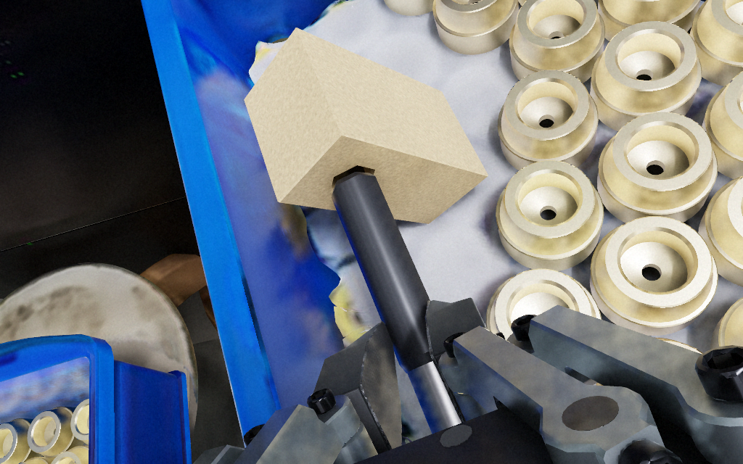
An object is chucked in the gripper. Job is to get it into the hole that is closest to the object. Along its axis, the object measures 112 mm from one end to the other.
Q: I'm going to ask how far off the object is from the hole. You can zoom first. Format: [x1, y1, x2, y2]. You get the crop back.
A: [220, 110, 480, 370]
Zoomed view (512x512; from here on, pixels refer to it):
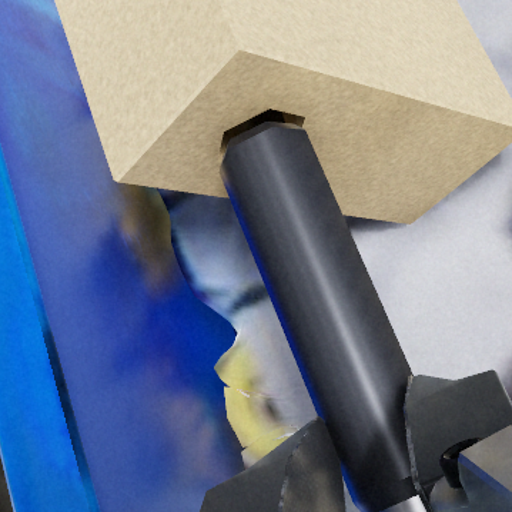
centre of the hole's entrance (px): (261, 139)
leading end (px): (257, 141)
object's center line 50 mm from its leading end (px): (369, 405)
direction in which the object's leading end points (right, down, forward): [-0.37, -0.88, 0.30]
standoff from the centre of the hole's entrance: 1.2 mm
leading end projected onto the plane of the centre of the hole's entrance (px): (255, 135)

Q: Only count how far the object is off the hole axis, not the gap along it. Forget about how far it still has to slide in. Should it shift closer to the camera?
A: No

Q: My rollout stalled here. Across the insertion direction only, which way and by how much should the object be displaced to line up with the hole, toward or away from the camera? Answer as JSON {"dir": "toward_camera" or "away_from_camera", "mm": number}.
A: {"dir": "away_from_camera", "mm": 1.9}

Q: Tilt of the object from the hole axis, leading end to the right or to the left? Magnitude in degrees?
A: left, 0.5°

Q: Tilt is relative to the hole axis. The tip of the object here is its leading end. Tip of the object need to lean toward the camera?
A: No

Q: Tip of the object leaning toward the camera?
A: Yes
